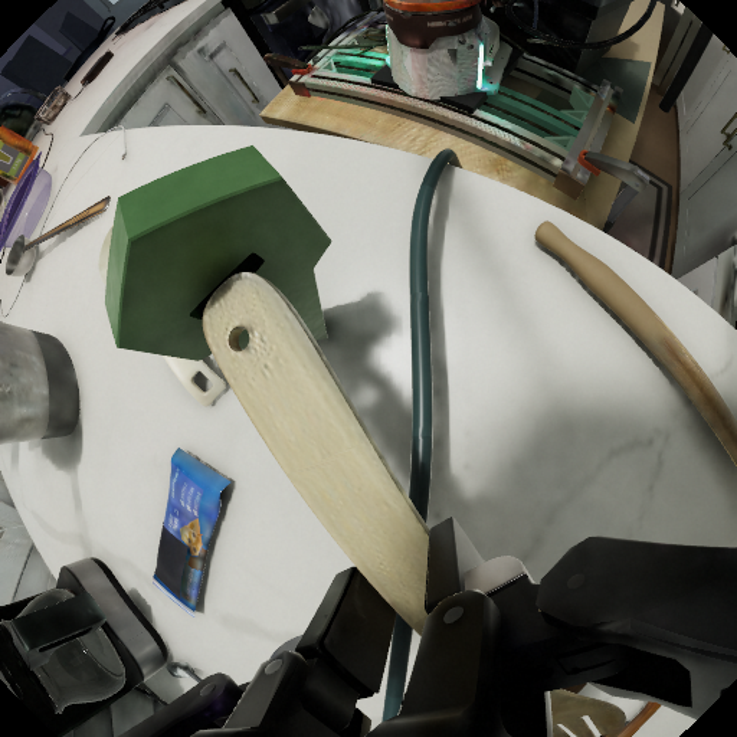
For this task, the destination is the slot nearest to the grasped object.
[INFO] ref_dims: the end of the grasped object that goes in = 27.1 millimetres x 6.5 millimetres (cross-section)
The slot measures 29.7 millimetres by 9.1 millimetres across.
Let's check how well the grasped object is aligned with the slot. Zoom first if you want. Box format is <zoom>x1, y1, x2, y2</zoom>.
<zoom>70, 150, 520, 600</zoom>
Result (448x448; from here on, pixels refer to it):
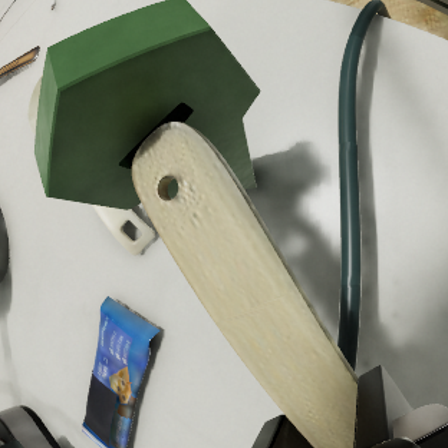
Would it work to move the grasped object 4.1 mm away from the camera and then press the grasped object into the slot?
No. Swing the grasped object's back end 6.2 degrees towards the camera, pivoting on its leading end. Then make that move, and slide it straight in.
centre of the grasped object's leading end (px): (154, 135)
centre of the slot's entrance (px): (156, 137)
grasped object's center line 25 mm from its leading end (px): (193, 201)
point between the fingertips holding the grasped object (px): (342, 419)
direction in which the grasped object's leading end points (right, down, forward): [-0.57, -0.82, 0.10]
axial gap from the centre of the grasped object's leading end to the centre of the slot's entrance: 2.0 mm
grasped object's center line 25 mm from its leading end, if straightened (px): (190, 198)
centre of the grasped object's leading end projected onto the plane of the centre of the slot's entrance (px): (152, 131)
